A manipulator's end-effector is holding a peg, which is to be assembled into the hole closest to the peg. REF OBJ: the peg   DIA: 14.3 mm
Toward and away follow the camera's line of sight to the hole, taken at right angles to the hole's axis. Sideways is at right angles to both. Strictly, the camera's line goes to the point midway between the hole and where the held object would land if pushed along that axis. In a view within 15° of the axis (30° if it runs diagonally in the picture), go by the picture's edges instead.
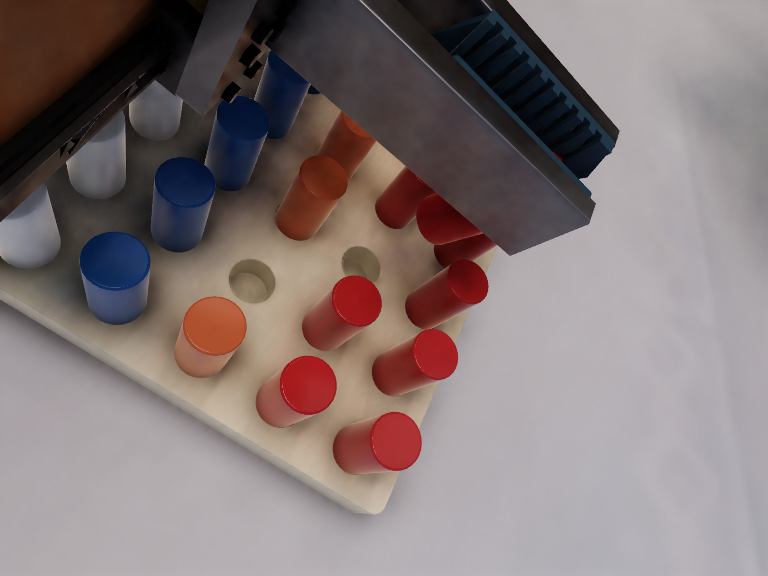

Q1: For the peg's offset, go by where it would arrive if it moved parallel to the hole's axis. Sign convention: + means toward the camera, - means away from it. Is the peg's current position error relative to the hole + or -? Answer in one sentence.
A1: The error is -.
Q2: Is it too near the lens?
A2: No
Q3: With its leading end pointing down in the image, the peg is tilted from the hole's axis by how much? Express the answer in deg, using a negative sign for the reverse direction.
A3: -17
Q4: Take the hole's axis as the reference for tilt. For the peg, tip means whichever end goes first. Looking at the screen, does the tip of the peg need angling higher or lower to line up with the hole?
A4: Lower
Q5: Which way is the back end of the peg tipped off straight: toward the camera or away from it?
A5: The back end is tipped away from the camera.
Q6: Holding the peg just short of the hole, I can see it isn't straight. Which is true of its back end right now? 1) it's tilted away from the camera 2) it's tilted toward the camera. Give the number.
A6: 1
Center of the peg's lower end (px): (433, 221)
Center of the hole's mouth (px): (361, 265)
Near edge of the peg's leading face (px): (420, 234)
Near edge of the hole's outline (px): (348, 277)
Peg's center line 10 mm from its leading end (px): (459, 212)
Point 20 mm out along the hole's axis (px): (386, 241)
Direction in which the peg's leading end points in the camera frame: [-0.64, 0.14, 0.76]
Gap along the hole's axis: 34.4 mm
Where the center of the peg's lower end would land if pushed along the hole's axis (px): (384, 264)
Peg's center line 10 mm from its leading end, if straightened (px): (451, 205)
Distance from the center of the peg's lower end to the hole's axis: 8.7 mm
